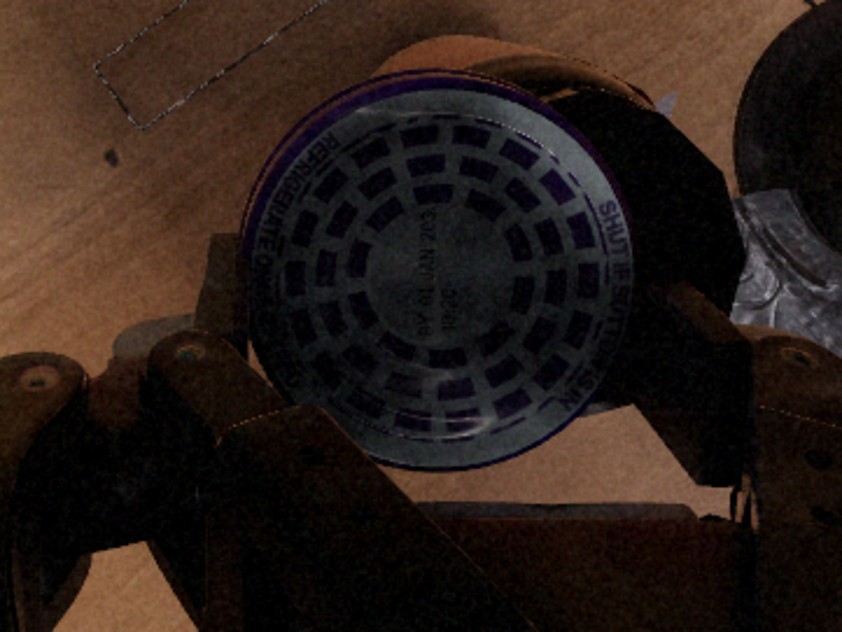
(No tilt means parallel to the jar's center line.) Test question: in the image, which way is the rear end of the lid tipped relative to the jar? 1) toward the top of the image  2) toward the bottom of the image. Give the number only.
2

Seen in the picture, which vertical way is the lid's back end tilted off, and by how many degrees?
Down, 3°

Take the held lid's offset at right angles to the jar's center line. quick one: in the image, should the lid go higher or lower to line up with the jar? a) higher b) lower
b

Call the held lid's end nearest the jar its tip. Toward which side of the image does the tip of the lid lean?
Left

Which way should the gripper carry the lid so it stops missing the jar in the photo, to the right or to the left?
It should carry it to the right.

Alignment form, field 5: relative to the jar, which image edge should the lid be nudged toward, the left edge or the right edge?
Right edge

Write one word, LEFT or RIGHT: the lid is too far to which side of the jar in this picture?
LEFT
